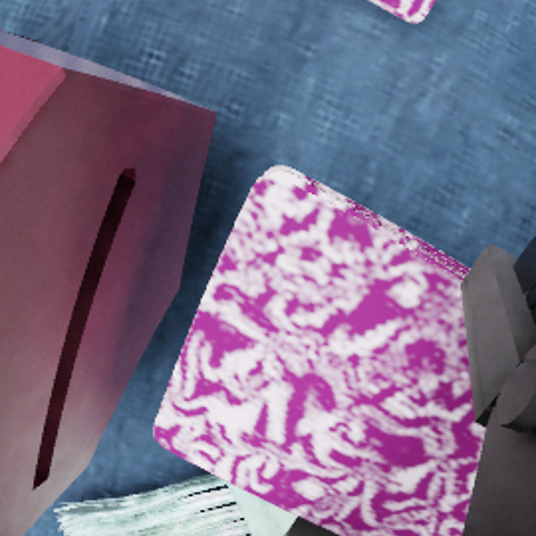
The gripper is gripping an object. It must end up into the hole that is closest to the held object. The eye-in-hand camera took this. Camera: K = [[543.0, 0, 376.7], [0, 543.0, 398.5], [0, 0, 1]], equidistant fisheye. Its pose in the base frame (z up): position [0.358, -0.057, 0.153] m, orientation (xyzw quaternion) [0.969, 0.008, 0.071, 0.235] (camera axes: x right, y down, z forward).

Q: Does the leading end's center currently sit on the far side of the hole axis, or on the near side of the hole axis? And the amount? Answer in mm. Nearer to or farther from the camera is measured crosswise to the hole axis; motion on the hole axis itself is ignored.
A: Far side, 4.3 mm

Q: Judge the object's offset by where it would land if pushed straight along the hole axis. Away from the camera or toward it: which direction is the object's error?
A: Away from the camera.

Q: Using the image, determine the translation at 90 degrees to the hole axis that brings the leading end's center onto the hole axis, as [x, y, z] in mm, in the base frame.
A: [-6.5, -8.7, 9.9]

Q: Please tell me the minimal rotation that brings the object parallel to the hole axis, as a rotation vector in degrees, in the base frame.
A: [-1, -2, 1]

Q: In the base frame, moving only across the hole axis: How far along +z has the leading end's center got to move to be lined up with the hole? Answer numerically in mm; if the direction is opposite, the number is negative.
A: 9.9

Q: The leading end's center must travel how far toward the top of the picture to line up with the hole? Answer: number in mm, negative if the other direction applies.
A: -14.1

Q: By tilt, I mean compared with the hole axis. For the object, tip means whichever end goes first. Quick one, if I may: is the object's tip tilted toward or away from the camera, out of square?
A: Toward

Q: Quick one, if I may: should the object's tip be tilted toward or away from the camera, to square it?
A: Away

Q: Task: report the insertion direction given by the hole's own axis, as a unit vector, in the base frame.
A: [-0.88, 0.43, -0.20]

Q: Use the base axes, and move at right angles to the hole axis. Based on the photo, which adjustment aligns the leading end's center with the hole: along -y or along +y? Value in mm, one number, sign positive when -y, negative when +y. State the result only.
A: 8.7

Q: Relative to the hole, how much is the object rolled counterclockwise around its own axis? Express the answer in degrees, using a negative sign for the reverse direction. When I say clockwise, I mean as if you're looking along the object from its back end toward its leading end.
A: 12

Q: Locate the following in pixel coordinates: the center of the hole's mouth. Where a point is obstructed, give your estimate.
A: (70, 349)

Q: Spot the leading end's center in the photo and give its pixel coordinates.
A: (194, 318)

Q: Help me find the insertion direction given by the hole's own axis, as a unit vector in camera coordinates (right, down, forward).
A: [-0.88, -0.46, -0.14]

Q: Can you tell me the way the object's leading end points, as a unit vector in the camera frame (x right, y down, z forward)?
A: [-0.87, -0.46, -0.19]

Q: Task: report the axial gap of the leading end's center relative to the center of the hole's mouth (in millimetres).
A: 15.4 mm

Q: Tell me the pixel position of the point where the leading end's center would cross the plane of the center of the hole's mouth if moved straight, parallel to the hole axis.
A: (118, 278)
